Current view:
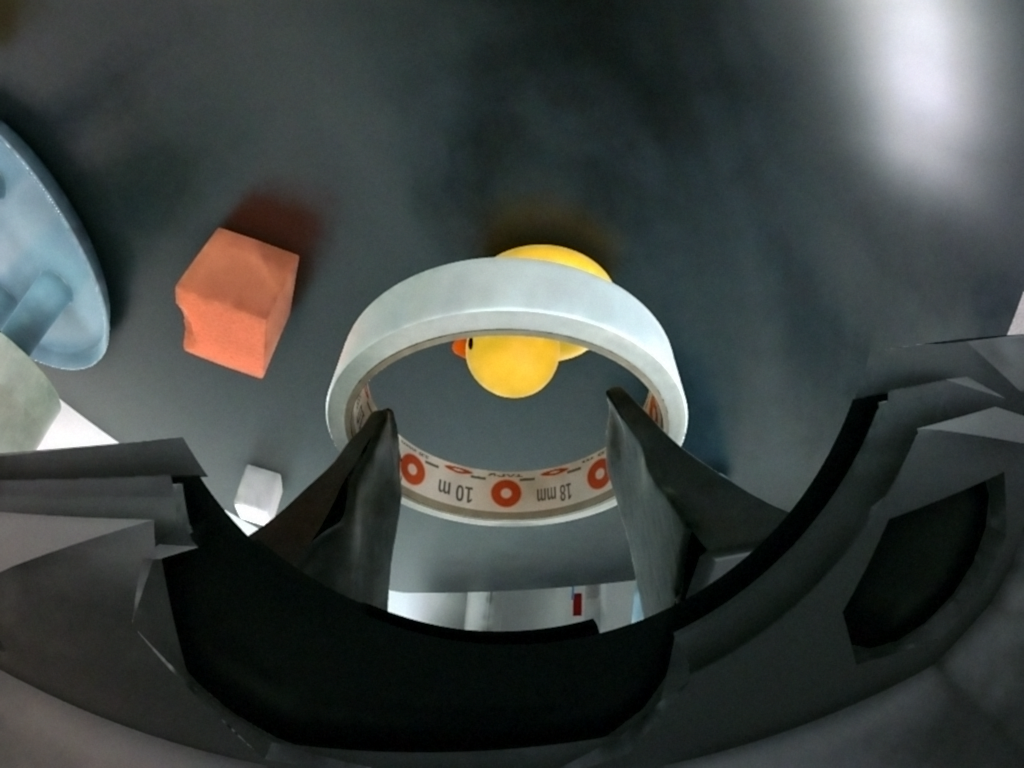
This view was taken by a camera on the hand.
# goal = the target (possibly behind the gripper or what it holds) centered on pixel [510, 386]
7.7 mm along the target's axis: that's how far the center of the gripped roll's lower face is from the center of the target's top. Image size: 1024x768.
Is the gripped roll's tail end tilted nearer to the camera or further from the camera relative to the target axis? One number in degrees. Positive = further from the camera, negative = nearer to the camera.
-5

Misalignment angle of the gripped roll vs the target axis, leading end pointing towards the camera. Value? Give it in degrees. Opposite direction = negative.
-5

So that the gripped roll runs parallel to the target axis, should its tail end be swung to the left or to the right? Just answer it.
Left

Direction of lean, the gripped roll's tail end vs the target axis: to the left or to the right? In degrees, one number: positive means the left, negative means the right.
-3

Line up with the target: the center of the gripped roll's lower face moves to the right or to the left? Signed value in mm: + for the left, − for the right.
-1

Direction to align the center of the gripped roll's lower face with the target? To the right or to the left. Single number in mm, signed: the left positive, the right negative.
-1

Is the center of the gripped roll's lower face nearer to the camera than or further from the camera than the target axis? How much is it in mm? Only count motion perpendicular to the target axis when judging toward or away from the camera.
6 mm nearer
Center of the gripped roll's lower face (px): (507, 395)
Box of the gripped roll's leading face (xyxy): [345, 254, 672, 480]
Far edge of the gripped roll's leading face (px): (501, 480)
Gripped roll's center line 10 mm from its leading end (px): (506, 425)
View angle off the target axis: 53°
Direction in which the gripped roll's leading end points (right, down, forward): [0.02, -0.74, 0.67]
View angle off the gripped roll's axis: 49°
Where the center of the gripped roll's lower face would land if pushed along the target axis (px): (509, 373)
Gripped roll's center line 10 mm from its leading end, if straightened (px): (505, 426)
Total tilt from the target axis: 5°
